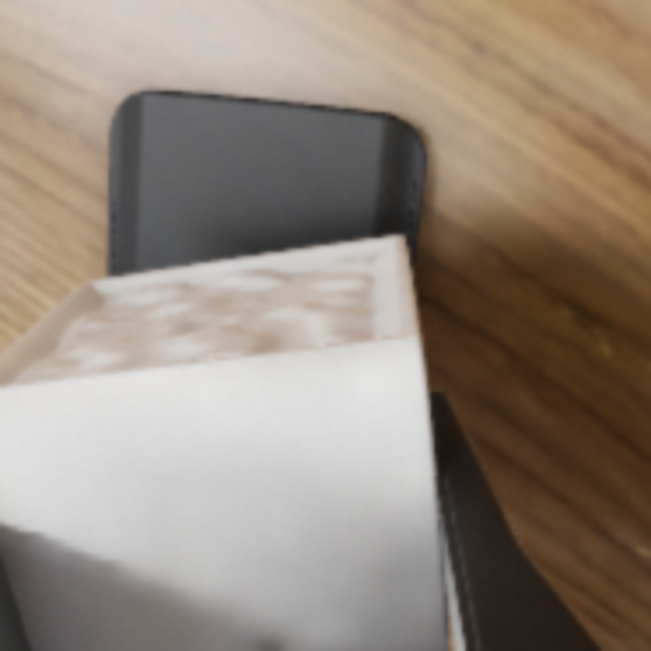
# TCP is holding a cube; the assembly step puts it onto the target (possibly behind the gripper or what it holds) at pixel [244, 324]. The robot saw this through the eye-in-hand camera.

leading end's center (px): (266, 411)
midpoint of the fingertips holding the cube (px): (228, 428)
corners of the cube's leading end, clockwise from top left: (82, 281), (404, 233), (439, 533), (148, 558)
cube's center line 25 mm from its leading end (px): (247, 477)
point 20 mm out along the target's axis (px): (215, 359)
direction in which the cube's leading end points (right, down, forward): [0.23, -0.33, 0.91]
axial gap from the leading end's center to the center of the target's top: 34 mm
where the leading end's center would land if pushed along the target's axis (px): (307, 343)

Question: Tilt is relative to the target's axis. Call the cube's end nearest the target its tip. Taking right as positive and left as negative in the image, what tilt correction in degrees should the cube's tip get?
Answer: 7.5°

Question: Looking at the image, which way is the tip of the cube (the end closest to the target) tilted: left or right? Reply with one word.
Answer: left

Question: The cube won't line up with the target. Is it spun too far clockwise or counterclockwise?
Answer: It's spun 15.2° too far counterclockwise.

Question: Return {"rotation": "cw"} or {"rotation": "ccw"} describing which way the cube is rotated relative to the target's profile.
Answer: {"rotation": "ccw"}

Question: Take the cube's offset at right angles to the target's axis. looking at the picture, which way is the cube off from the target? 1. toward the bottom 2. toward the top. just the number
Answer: 1

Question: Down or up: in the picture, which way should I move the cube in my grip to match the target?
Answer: up
